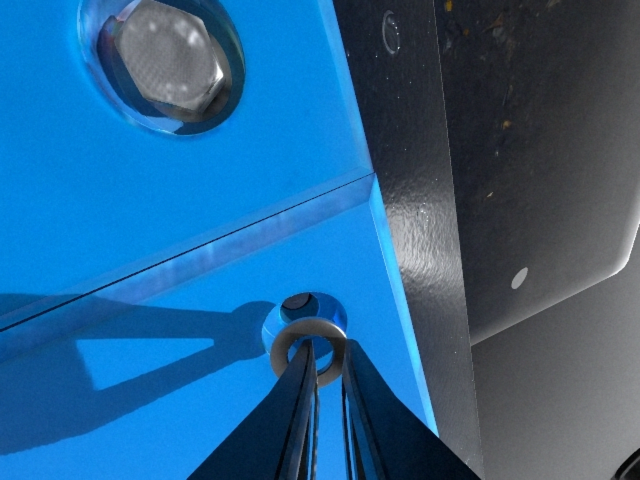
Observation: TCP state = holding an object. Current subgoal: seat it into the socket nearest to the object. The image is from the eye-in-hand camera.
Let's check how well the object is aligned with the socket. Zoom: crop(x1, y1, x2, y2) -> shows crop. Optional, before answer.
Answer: crop(230, 270, 400, 440)
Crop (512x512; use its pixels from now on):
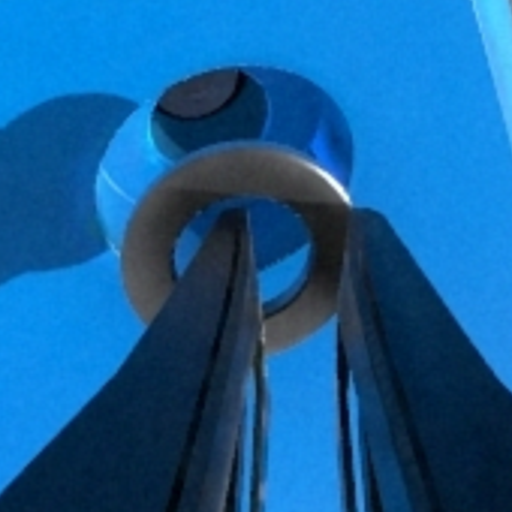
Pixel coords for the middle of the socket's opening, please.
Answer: x=229, y=181
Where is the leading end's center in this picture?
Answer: x=241, y=246
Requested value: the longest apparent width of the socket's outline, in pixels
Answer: 264
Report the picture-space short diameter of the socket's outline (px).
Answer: 202
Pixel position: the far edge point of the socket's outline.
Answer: x=257, y=272
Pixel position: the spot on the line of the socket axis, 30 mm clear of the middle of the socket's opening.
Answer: x=283, y=355
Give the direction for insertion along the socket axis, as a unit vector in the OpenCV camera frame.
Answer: [-0.26, -0.34, 0.90]
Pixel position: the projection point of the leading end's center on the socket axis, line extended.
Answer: x=259, y=276
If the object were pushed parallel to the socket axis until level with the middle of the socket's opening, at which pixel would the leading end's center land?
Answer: x=214, y=153
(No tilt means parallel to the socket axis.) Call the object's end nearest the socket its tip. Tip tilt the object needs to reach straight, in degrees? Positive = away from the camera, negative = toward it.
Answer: -10°
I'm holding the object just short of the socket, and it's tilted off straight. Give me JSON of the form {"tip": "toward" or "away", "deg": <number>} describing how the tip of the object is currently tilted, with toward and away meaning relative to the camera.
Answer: {"tip": "away", "deg": 10}
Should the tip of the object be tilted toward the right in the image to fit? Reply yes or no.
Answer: no
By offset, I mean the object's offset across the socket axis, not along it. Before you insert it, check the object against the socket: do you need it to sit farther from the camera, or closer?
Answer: Farther
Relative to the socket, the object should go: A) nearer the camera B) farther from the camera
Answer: B
